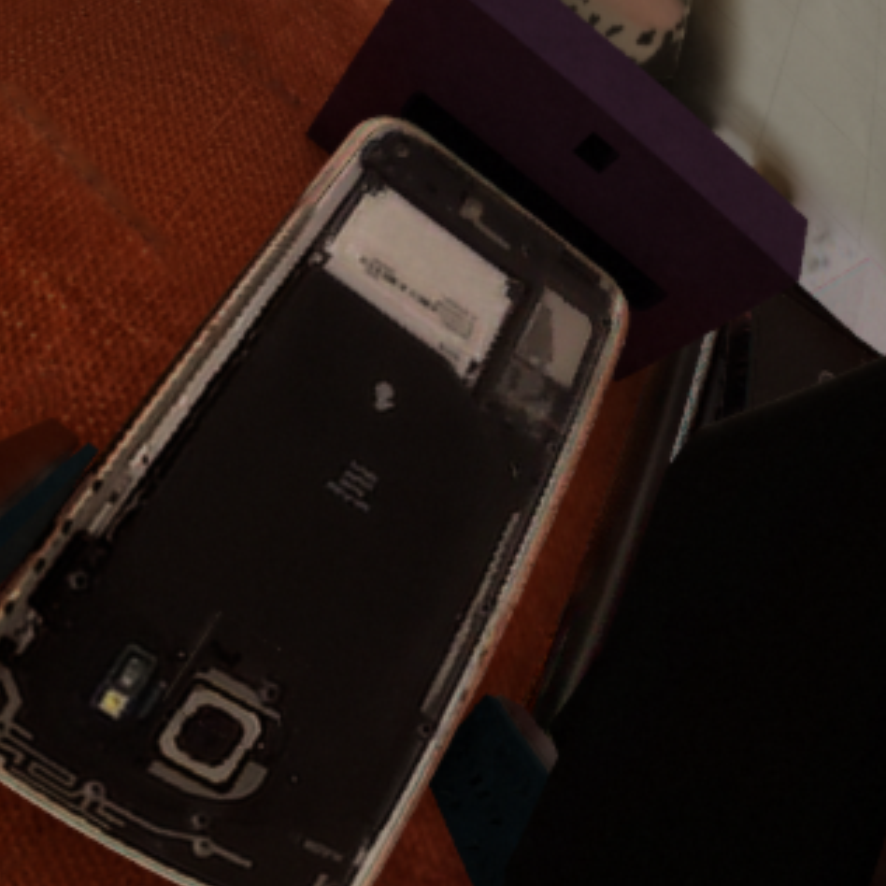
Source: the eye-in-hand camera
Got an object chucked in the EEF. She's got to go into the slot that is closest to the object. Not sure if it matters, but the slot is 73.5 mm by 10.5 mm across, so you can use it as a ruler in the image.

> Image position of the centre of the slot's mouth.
(535, 206)
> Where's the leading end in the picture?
(506, 208)
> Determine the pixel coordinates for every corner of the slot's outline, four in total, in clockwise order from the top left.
(416, 87), (670, 295), (641, 314), (395, 115)
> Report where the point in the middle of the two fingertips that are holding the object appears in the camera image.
(263, 631)
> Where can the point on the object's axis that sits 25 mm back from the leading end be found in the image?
(460, 293)
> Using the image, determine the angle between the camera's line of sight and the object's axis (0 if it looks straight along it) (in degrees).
49°
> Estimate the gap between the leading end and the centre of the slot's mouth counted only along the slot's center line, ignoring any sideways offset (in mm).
6.8 mm
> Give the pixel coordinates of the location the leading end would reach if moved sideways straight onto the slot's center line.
(525, 225)
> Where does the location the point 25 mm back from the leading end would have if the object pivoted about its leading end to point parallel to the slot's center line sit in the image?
(460, 288)
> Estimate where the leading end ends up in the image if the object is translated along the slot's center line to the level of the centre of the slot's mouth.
(518, 189)
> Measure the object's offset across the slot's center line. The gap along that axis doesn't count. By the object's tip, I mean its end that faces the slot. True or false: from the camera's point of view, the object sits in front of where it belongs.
True
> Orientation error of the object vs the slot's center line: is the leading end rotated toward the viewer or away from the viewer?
Toward
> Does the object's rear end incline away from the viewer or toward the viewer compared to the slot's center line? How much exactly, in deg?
Away, 3°
